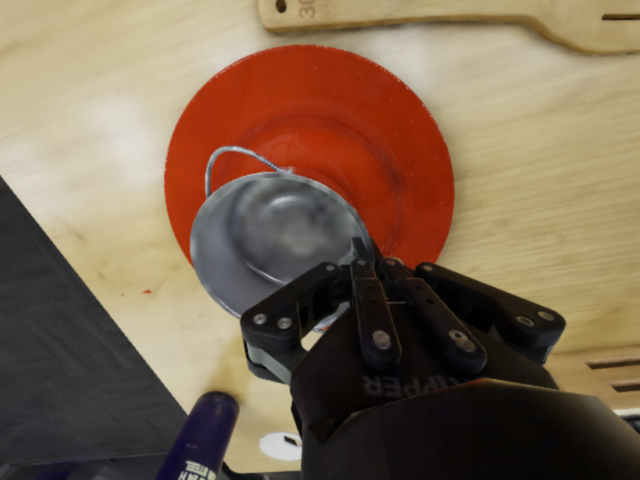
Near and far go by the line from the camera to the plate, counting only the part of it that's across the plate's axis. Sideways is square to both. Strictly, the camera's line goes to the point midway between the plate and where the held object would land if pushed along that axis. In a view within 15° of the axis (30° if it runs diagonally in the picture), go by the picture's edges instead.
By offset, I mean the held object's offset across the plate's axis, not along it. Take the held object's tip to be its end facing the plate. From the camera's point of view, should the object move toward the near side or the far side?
Toward the near side.
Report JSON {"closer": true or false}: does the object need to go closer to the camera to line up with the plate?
{"closer": true}
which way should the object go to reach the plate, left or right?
right
